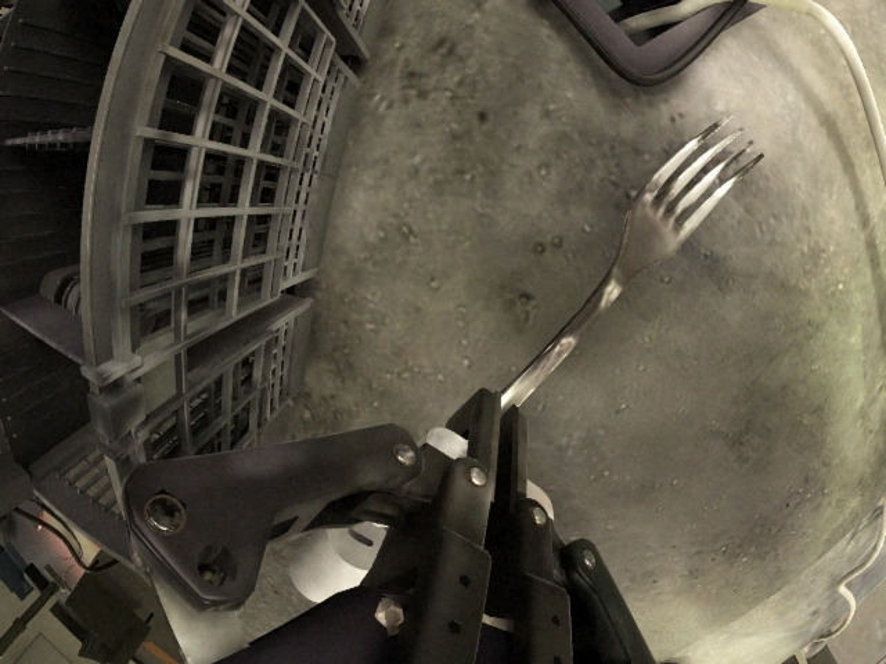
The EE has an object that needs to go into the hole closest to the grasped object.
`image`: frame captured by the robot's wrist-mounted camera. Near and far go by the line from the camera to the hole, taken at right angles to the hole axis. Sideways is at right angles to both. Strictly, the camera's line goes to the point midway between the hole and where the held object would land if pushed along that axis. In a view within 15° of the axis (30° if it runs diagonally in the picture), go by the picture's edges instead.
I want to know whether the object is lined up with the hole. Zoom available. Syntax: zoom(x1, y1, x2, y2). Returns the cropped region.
zoom(280, 460, 420, 600)
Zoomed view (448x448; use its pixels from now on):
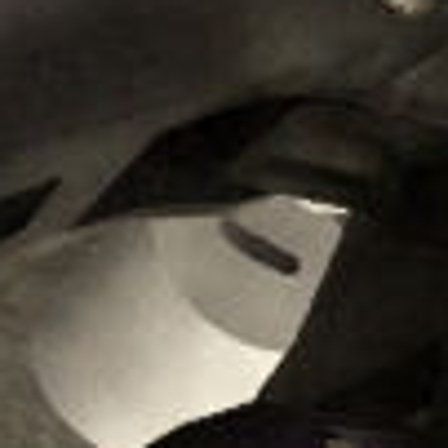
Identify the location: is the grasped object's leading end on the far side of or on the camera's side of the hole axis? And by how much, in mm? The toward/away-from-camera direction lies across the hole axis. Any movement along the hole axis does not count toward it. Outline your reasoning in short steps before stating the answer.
Leading end at (306, 203), hole at (258, 249)
Gap along the axis ≈ 17.2 mm
Pushed straight in, it lands at (245, 260)
Its miss has a component of 17.5 px towards the camera
Scale that way ≈ 4.91 px/mm
Offset = 17.5 / 4.91 = 3.6 mm
Answer: camera's side, 3.6 mm
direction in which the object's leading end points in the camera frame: [-0.62, 0.74, 0.28]
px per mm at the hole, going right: 6.9
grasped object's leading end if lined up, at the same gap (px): (319, 192)
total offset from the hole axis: 3.6 mm
